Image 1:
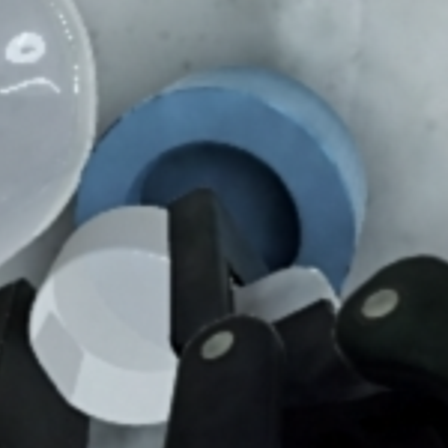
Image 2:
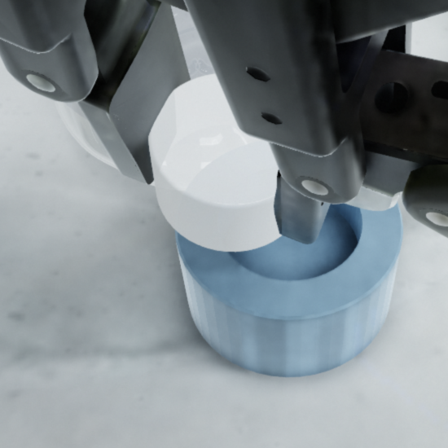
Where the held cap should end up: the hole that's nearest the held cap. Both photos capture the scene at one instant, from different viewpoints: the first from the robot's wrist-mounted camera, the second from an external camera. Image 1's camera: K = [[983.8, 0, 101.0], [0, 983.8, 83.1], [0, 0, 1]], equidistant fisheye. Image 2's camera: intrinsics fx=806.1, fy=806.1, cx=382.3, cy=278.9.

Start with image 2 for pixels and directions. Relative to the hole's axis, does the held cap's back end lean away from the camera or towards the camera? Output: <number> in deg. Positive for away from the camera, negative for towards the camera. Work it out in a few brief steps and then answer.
If it were straight, the held cap would be seen about 40° from end-on
It's seen about 31° from end-on
Its back end leans 40 - 31 = 9° towards the camera, so its leading end points away from the camera
So: -9

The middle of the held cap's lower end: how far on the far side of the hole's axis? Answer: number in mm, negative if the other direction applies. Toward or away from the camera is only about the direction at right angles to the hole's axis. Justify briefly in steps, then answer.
Image 2: leading end at (231, 185), hole at (290, 220)
Image 1: leading end at (142, 291), hole at (209, 231)
Let g be the gap along the axis, d the offset away from image 2's camera, and s the offset to the right in image 2
s ≈ -11.8 mm
In image 2 it looks 6.9 mm out along the axis: 0.61 g + 0.79 d + 0.04 s = 6.9
In image 1 it looks -2.6 mm across the axis (right is positive): -1.0 d + 0.04 s = -2.6
Solving: g = 9.3 mm, d = 2.1 mm
So: +2.1

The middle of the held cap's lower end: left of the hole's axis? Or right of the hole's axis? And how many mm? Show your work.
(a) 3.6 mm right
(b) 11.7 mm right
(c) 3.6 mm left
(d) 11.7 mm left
Leading end at (231, 185), hole at (290, 220)
Gap along the axis ≈ 9.4 mm
Pushed straight in, it lands at (234, 214)
Its miss has a component of 56.0 px left
Scale that way ≈ 4.77 px/mm
Offset = 56.0 / 4.77 = 11.7 mm
So: d
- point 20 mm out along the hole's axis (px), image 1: (179, 271)
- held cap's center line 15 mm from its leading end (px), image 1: (130, 332)
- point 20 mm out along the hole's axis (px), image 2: (290, 157)
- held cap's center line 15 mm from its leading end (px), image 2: (232, 144)
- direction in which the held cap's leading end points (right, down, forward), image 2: [-0.17, 0.41, 0.90]
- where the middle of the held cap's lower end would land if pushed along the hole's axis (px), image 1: (158, 272)

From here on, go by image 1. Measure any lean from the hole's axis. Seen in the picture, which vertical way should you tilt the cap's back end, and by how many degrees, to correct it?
Up, 3°

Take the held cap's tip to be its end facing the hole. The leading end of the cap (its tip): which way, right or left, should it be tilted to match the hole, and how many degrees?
Right, 10°

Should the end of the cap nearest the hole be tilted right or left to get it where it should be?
right
